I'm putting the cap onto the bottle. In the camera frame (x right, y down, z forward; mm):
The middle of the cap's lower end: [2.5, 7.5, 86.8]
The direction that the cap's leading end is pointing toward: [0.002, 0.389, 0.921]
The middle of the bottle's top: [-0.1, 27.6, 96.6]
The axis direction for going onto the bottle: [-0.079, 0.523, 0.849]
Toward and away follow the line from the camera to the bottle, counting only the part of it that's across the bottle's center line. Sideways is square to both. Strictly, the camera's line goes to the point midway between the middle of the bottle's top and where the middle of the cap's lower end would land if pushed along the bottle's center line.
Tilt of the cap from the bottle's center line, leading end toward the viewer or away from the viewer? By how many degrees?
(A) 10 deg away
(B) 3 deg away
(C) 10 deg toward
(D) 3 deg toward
A

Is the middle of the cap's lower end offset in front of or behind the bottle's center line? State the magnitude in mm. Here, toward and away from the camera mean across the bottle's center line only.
11.8 mm behind

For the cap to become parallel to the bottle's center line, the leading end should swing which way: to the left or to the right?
Left
